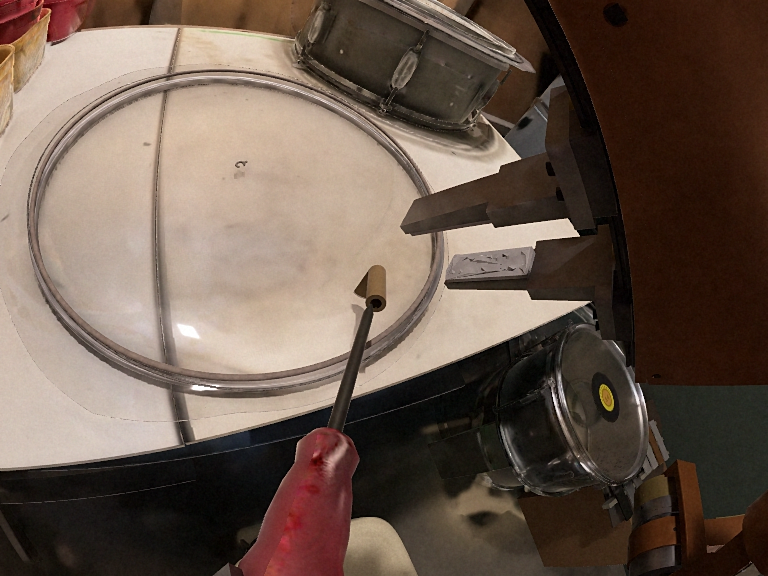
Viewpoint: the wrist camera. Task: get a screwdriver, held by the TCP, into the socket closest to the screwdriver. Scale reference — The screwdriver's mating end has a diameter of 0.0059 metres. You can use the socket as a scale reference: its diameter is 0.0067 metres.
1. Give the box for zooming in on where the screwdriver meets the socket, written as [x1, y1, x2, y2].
[320, 250, 420, 350]
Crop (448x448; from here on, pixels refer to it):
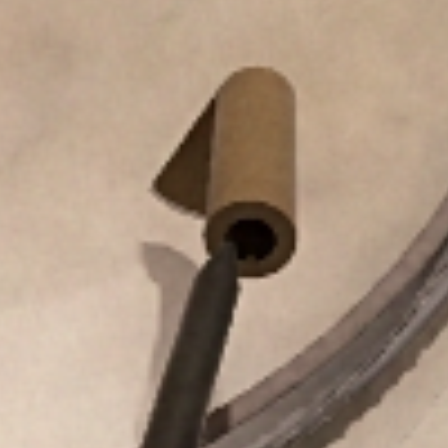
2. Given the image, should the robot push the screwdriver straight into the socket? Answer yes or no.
No. Tilt the screwdriver's tail end 7° right, pivoting on its leading end. Move the screwdriver 3 mm right and 1 mm farther from the camera. Then slide it straight in.
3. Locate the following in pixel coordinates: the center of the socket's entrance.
(250, 240)
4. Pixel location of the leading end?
(228, 245)
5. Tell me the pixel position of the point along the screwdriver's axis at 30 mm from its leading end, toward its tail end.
(186, 387)
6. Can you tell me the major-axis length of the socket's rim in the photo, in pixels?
52 px
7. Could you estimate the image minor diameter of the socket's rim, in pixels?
44 px
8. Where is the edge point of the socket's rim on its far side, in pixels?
(249, 262)
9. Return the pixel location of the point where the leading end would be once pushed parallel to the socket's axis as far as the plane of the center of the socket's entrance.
(229, 235)
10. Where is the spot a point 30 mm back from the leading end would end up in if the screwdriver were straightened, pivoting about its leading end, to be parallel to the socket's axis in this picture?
(218, 387)
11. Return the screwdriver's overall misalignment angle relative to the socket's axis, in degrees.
7°
